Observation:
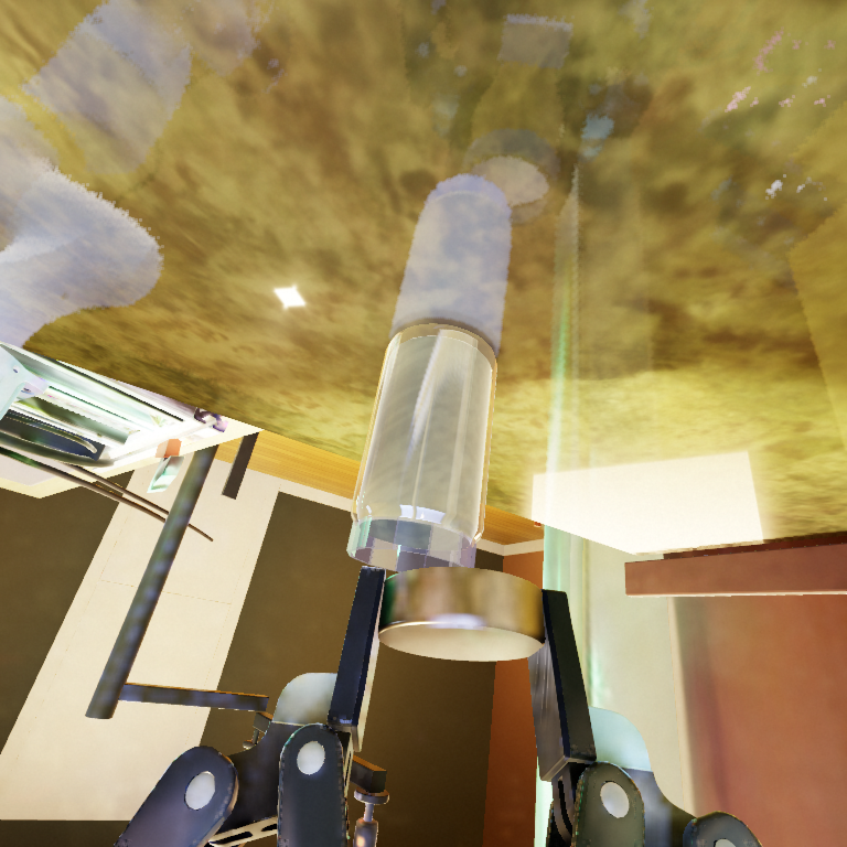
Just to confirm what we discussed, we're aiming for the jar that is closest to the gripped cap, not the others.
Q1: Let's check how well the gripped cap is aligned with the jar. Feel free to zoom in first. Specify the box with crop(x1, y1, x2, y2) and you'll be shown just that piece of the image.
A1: crop(250, 300, 700, 750)
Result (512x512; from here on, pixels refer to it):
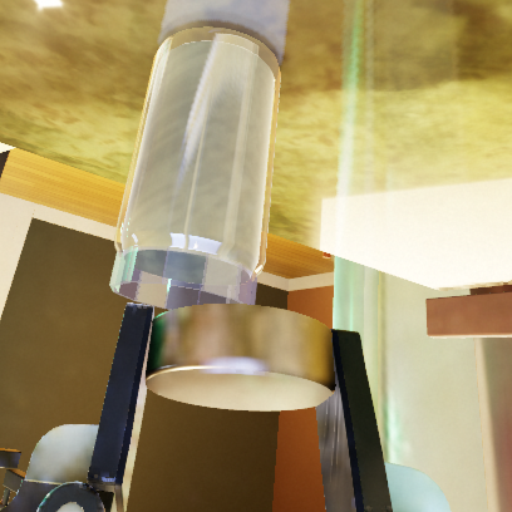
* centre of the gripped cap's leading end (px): (238, 335)
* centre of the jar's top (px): (181, 301)
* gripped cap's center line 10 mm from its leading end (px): (237, 379)
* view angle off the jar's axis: 81.2°
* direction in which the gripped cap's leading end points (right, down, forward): [0.07, -0.79, 0.61]
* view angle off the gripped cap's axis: 73.2°
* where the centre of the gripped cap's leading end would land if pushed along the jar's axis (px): (242, 306)
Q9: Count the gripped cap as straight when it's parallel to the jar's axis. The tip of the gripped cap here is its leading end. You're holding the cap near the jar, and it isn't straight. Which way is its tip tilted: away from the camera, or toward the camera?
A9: away
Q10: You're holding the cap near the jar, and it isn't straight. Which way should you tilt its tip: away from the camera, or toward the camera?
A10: toward
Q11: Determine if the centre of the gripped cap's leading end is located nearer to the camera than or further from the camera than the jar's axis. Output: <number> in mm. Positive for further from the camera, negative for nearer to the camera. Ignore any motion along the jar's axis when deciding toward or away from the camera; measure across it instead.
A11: -7.6
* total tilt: 11.7°
